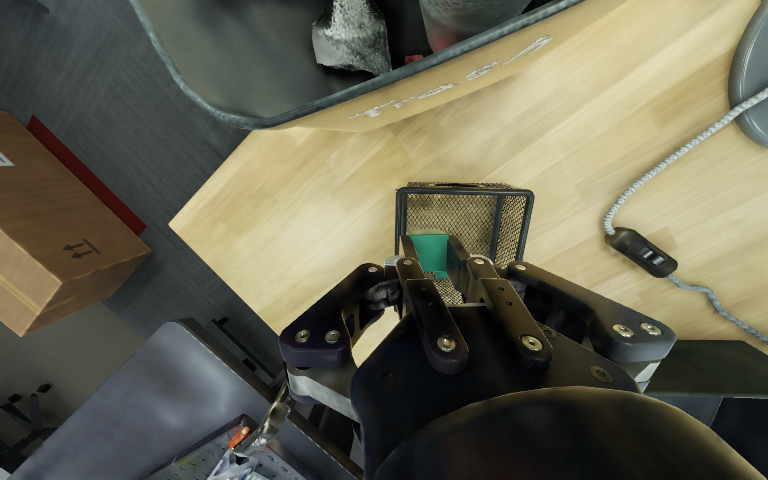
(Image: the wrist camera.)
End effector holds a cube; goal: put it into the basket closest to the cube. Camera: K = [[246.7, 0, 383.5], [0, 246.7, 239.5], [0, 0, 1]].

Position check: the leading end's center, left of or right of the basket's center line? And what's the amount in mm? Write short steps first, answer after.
Leading end at (422, 246), basket at (456, 259)
Gap along the axis ≈ 10.6 mm
Pushed straight in, it lands at (422, 241)
Its miss has a component of 29.6 px left
Scale that way ≈ 1.27 px/mm
Offset = 29.6 / 1.27 = 23.3 mm
So: left, 23.3 mm

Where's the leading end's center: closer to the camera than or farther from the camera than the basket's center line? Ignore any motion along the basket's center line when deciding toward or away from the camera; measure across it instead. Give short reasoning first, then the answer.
Leading end at (422, 246), basket at (456, 259)
Gap along the axis ≈ 10.6 mm
Pushed straight in, it lands at (422, 241)
Its miss has a component of 24.3 px closer to the camera
Scale that way ≈ 1.16 px/mm
Offset = 24.3 / 1.16 = 20.9 mm
So: closer

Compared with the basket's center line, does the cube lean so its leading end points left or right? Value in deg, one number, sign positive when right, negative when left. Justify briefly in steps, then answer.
Leading end at (422, 246)
20 mm back along its center line: (427, 252)
If it were straight, that would be at (422, 256)
The difference has a component of 5.6 px right
At about 1.48 px/mm, that's 5.6 / 1.48 = 3.8 mm
Its back end leans asin(3.8 / 20) = 11° that way, so its leading end points left
So: -11
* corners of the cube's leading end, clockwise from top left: (405, 229), (439, 229), (438, 262), (405, 262)
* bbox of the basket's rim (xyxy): [398, 193, 528, 318]
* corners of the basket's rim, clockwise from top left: (400, 193), (528, 195), (505, 318), (398, 310)
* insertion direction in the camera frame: [0.13, -0.32, 0.94]
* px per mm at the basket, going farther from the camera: 1.1
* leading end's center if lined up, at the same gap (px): (458, 264)
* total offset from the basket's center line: 31.3 mm
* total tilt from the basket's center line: 13 deg
